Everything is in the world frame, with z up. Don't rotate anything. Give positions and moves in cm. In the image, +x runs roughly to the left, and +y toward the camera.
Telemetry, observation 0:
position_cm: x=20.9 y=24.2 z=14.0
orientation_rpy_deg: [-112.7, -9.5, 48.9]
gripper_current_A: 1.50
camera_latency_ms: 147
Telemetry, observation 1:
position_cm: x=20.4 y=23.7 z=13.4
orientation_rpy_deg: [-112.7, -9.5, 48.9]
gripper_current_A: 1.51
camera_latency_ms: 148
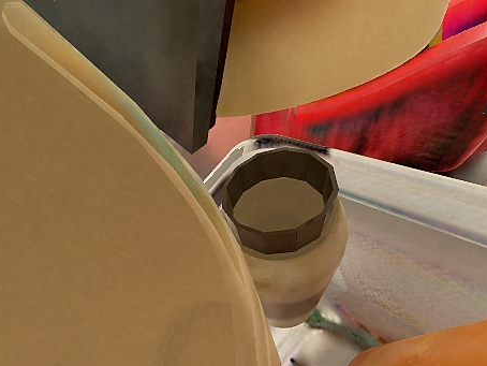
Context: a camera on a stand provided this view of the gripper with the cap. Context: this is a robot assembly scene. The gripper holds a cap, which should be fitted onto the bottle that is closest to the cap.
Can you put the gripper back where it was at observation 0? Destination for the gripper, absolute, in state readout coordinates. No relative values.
x=20.9 y=24.2 z=14.0
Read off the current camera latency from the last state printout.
148 ms
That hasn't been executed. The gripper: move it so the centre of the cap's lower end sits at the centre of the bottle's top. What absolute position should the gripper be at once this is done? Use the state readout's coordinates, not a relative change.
x=20.7 y=23.5 z=9.9
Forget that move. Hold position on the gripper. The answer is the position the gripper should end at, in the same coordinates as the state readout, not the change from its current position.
x=20.4 y=23.7 z=13.4
